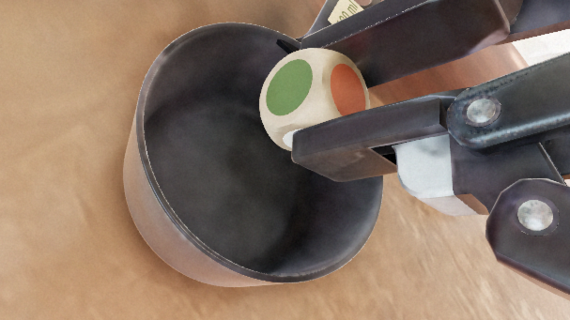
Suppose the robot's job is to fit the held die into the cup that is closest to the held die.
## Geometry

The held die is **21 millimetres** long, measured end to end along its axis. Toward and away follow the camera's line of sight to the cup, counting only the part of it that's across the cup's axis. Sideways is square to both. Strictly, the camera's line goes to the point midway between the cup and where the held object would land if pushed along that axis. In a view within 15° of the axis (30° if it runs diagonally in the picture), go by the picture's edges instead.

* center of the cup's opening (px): (279, 138)
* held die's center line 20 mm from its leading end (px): (344, 94)
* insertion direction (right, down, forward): [-0.54, 0.39, 0.75]
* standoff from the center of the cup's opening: 10.3 mm
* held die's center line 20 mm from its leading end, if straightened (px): (328, 74)
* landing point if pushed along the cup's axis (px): (266, 131)
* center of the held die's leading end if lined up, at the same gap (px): (297, 122)
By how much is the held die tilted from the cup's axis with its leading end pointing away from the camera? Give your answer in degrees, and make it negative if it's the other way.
-3
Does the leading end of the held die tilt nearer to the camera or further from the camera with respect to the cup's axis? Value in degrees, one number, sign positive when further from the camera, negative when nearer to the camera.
-3
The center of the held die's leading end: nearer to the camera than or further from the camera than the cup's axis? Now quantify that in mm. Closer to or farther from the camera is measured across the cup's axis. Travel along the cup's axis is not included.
nearer, 1.7 mm
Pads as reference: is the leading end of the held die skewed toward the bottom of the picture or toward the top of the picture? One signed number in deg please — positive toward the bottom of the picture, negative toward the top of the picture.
-1
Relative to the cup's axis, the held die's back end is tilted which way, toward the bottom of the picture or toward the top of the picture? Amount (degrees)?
down, 18°
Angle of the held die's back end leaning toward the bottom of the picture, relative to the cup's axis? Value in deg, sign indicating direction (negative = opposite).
+18
